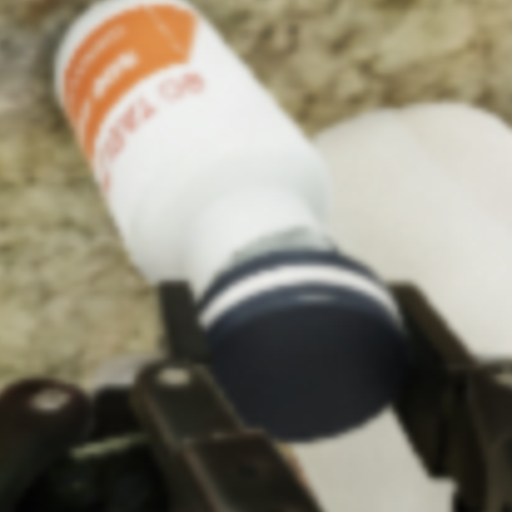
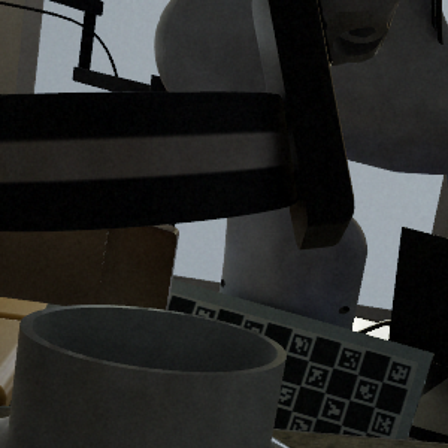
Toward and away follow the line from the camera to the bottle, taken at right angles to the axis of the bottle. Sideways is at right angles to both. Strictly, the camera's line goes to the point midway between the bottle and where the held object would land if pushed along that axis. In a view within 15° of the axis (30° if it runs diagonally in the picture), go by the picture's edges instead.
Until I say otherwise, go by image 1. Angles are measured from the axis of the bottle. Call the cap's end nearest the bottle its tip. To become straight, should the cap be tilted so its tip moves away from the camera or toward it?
It should be tilted so its tip moves toward the camera.

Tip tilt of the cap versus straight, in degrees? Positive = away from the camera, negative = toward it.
+9.5°

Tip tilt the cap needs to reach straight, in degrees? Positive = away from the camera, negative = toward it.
-9.5°

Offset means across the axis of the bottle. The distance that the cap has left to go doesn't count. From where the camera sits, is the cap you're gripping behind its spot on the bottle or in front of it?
In front

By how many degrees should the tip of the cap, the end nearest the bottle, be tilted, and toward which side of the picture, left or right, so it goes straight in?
13.6° to the left

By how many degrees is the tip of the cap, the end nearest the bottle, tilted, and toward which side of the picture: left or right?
13.6° to the right

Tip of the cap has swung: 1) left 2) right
2

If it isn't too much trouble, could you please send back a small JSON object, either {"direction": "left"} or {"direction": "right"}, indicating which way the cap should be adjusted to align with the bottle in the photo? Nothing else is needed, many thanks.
{"direction": "right"}

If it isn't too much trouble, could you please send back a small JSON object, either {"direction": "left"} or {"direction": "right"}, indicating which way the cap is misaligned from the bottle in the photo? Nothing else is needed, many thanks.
{"direction": "left"}

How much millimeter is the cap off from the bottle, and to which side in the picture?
1.4 mm to the left
